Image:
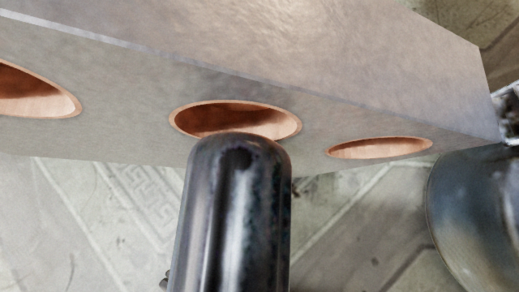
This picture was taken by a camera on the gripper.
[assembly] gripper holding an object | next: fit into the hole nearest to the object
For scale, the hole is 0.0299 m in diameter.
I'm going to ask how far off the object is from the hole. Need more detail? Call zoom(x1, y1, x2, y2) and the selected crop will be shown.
zoom(130, 2, 420, 292)
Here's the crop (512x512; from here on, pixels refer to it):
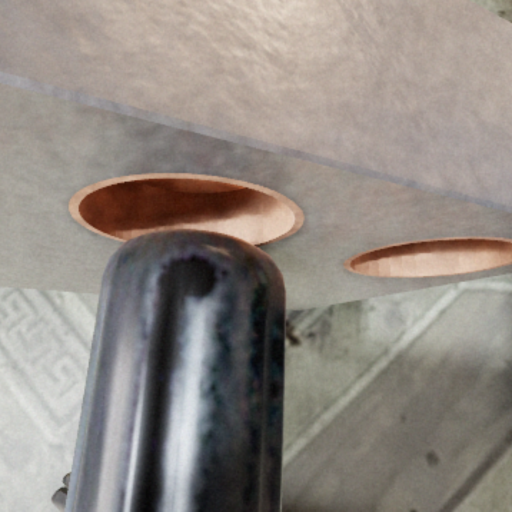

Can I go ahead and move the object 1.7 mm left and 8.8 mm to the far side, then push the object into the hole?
No. That move goes the wrong way. Swing the object's rear end 4 degrees right and 2 degrees to the far side, pivoting on its leading end. Move the object 1.7 mm left and 8.8 mm to the near side. Then guide it straight in.

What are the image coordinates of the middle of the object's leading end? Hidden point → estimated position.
[199, 247]

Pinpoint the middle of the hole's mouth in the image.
[189, 222]

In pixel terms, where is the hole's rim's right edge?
[291, 227]

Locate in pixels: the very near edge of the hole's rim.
[188, 178]

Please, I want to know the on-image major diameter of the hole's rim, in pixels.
216

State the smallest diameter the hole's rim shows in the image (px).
71

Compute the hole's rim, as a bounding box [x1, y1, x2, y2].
[78, 178, 294, 249]

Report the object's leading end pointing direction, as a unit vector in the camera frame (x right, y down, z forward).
[0.08, -0.95, 0.29]

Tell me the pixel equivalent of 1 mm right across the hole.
7.0

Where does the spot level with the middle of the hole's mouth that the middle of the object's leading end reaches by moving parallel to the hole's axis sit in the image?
[199, 240]

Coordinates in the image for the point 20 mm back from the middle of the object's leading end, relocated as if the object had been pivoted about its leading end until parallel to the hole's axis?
[194, 373]

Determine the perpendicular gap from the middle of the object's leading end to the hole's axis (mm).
9.0
